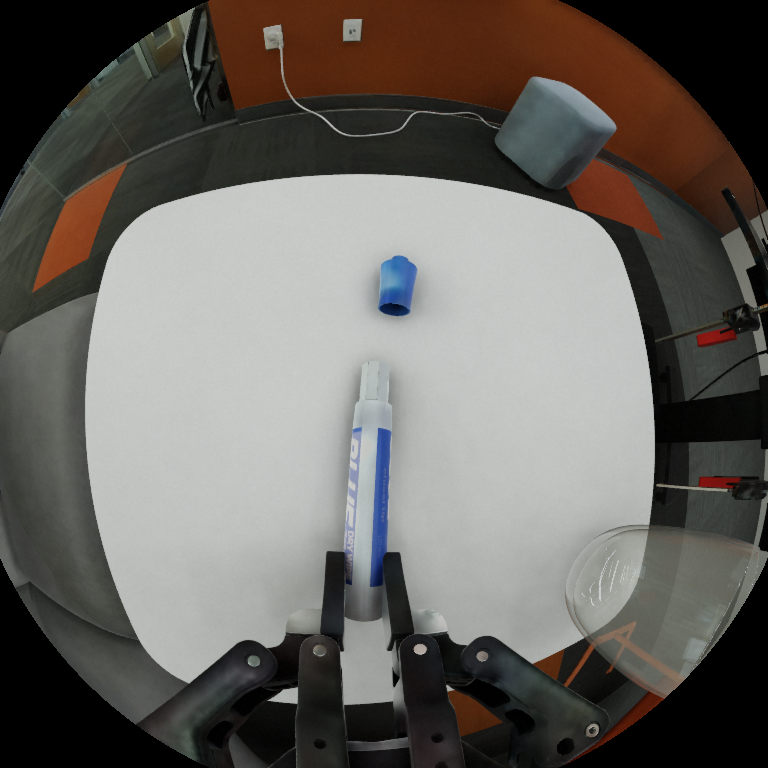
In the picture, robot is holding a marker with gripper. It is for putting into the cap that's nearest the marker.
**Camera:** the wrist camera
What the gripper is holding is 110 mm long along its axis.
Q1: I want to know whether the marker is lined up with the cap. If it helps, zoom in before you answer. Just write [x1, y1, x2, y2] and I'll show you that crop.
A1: [290, 270, 510, 490]
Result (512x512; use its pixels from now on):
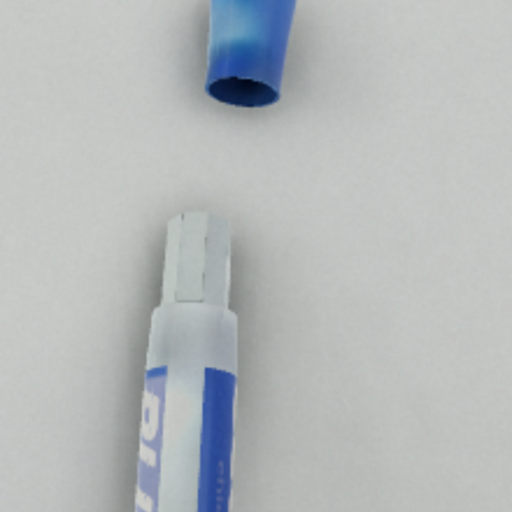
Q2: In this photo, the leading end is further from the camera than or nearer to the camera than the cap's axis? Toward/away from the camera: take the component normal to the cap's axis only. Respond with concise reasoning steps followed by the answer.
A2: Leading end at (200,226), cap at (242,92)
Gap along the axis ≈ 28.4 mm
Pushed straight in, it lands at (217,95)
Its miss has a component of 6.3 px further from the camera
Scale that way ≈ 1.87 px/mm
Offset = 6.3 / 1.87 = 3.4 mm
Answer: further
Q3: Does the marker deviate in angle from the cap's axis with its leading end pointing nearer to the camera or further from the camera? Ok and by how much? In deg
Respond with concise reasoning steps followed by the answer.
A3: If it were straight, the marker would be seen about 78° from end-on
It's seen about 64° from end-on
Its tail end leans 78 - 64 = 14° nearer to the camera, so its leading end points further from the camera
Answer: 14° further
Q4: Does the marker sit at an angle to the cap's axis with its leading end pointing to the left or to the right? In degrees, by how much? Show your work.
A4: Leading end at (200,226)
50 mm back along its center line: (184,481)
If it were straight, that would be at (169,476)
The difference has a component of 16.0 px to the right
At about 5.37 px/mm, that's 16.0 / 5.37 = 3.0 mm
Its tail end leans asin(3.0 / 50) = 3° that way, so its leading end points to the left
Answer: 3° left
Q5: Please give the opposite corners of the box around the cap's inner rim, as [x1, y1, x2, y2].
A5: [208, 77, 276, 106]
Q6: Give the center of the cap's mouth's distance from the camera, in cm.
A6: 14.1 cm
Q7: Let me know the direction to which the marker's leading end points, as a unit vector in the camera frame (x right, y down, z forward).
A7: [0.05, -0.92, 0.38]
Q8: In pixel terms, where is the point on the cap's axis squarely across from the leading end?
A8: (226,226)
